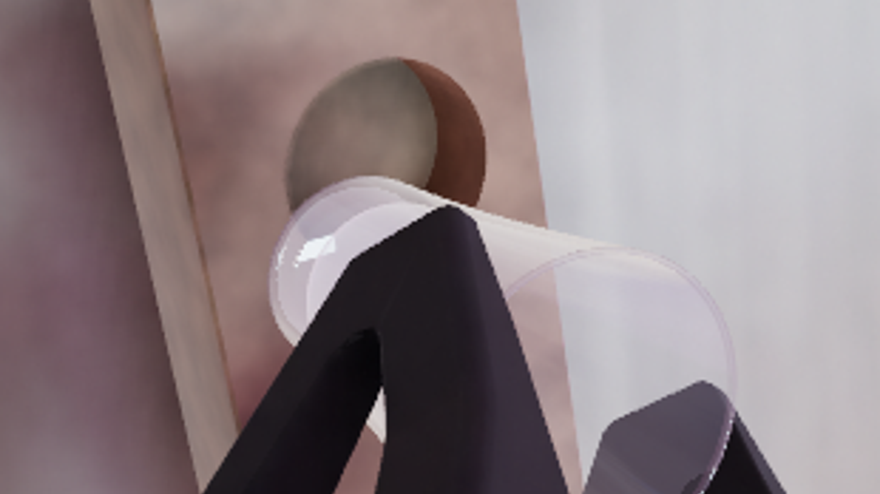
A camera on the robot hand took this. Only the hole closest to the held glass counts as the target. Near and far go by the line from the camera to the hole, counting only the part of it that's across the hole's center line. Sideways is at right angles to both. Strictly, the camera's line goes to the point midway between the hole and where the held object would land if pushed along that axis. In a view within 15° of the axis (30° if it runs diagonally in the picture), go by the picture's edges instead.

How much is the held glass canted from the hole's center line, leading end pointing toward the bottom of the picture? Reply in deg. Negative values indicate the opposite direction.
-1

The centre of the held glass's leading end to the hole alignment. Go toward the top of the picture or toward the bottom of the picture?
up

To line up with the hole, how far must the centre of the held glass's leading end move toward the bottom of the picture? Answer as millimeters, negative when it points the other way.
-13.1

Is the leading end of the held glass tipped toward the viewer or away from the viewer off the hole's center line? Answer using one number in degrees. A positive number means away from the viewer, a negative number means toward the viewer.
-1

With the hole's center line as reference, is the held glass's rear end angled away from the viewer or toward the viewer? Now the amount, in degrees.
away, 1°

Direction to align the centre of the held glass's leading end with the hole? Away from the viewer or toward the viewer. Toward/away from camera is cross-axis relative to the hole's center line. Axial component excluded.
away

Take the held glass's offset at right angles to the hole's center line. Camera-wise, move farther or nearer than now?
Farther

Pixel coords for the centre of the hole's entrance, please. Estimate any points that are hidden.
(389, 167)

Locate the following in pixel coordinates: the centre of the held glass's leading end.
(356, 269)

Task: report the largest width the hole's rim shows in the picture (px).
221 px

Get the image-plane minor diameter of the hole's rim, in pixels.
196 px

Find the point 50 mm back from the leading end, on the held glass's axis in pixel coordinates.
(567, 408)

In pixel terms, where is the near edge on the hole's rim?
(300, 117)

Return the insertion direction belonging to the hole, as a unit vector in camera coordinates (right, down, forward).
[-0.47, -0.22, 0.85]

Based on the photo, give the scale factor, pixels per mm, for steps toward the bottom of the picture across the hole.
7.8

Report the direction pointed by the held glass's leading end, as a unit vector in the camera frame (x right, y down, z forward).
[-0.48, -0.23, 0.85]

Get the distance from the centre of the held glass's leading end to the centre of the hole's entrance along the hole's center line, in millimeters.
10.8 mm

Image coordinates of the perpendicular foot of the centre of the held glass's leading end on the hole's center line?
(425, 184)

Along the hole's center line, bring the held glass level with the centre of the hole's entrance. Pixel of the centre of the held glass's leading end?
(322, 248)
